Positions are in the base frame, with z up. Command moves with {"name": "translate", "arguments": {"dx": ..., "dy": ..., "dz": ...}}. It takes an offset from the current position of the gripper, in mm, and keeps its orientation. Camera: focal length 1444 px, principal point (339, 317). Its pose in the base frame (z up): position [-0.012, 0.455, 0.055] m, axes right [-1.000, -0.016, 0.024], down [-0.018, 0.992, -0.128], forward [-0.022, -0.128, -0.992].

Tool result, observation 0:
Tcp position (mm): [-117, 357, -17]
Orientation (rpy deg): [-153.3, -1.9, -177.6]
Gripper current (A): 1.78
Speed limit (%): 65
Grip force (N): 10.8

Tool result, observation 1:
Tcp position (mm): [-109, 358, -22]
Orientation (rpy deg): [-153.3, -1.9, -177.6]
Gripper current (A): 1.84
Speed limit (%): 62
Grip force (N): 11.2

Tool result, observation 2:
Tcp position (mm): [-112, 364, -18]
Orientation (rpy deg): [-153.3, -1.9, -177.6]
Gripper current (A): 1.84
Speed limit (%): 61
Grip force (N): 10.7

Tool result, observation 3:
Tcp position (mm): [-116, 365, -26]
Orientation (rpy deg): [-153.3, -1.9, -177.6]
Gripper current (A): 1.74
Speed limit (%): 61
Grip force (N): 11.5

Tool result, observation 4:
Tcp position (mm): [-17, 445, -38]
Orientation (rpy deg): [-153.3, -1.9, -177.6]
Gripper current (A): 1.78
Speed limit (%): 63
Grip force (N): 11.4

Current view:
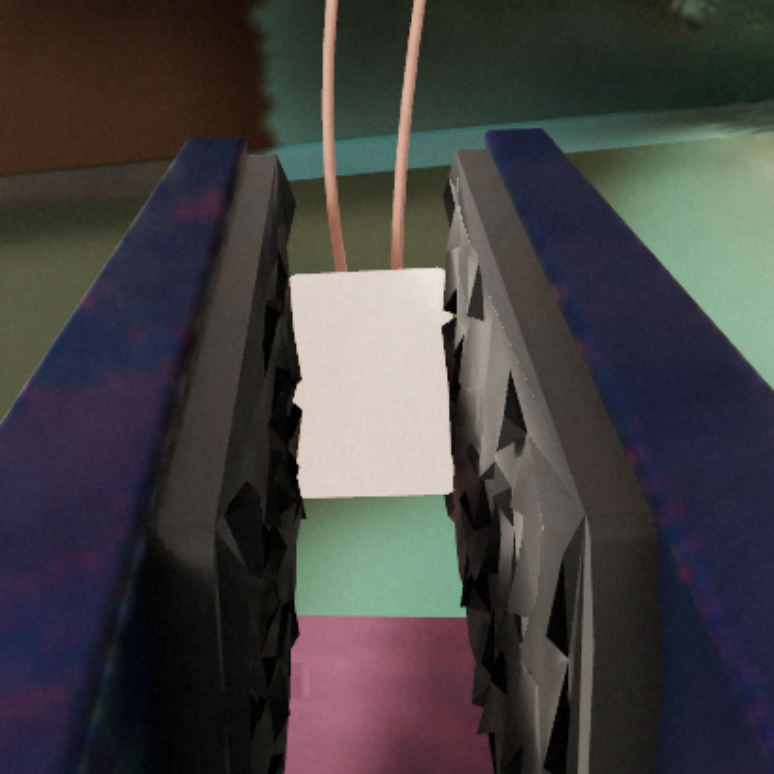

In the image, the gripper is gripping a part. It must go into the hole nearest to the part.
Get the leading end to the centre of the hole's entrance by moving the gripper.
{"name": "translate", "arguments": {"dx": 10, "dy": 13, "dz": -8}}
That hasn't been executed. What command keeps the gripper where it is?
{"name": "translate", "arguments": {"dx": 0, "dy": 0, "dz": 0}}
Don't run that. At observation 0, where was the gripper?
[-117, 357, -17]
